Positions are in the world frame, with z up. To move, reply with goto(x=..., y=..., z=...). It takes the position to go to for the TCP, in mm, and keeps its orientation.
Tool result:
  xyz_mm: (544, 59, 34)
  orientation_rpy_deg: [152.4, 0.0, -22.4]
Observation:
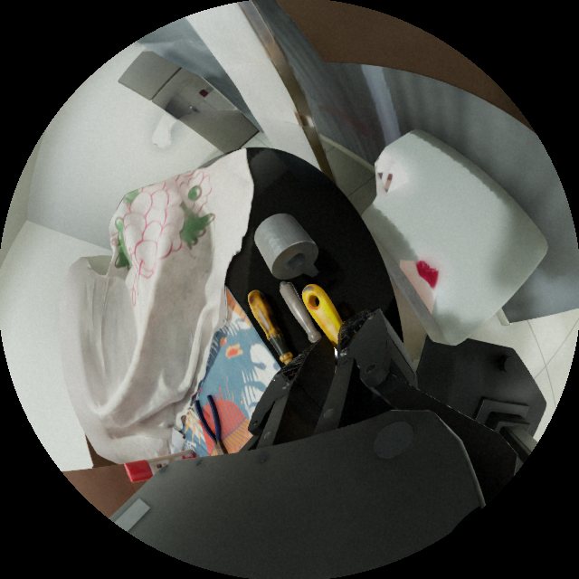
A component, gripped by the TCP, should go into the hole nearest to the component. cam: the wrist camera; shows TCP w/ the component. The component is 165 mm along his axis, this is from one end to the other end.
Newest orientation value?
[152.4, 0.0, -22.4]
